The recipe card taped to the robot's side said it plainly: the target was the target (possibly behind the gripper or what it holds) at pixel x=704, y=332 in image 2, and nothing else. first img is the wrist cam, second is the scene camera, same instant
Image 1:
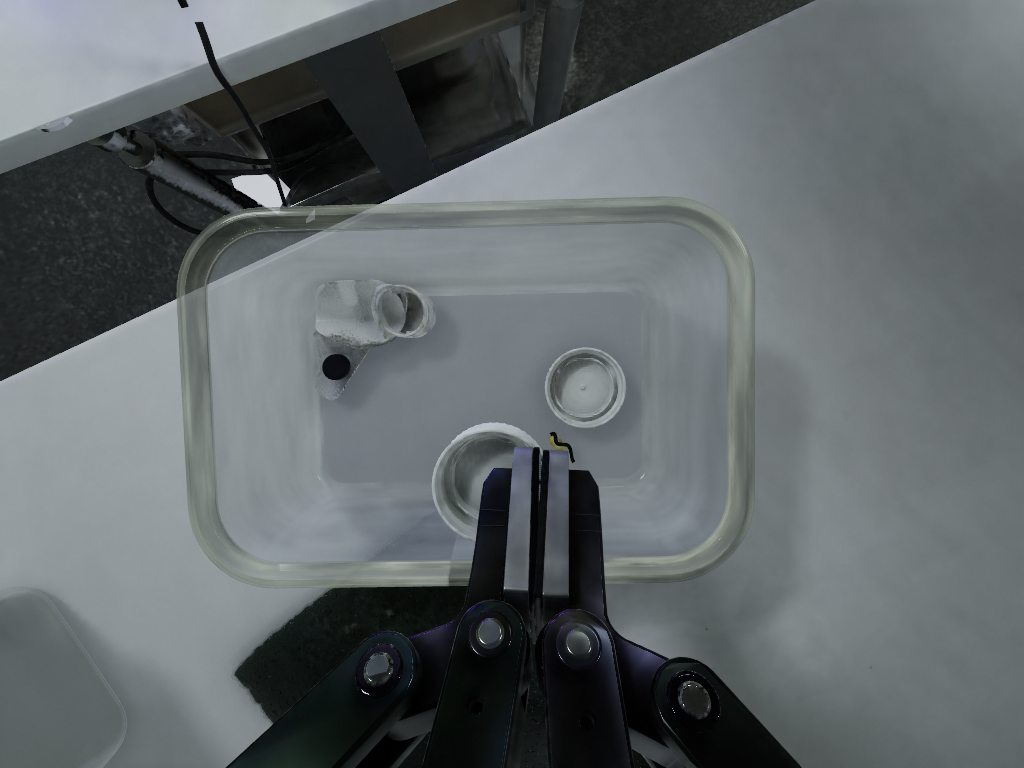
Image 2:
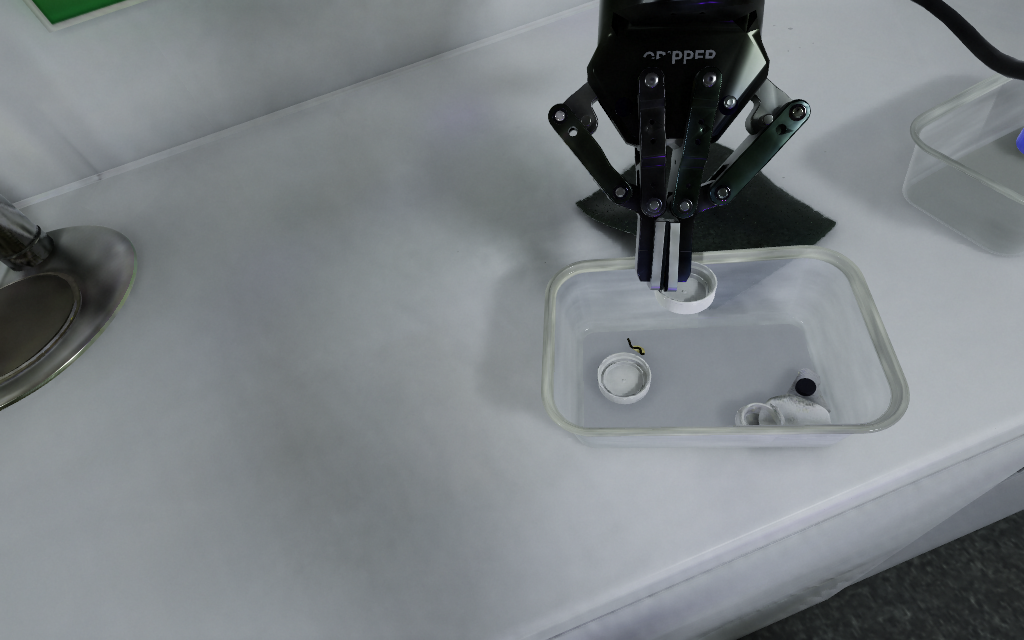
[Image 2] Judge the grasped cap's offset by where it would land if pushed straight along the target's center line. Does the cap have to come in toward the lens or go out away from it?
in
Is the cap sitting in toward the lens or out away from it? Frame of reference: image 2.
out
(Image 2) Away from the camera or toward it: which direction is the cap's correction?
Toward the camera.
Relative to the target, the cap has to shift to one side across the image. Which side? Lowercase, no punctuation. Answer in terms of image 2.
right
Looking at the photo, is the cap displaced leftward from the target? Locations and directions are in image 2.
Yes
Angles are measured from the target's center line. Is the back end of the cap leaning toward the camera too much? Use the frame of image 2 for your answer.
No
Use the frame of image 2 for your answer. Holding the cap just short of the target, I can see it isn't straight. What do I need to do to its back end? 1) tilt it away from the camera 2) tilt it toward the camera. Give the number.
2
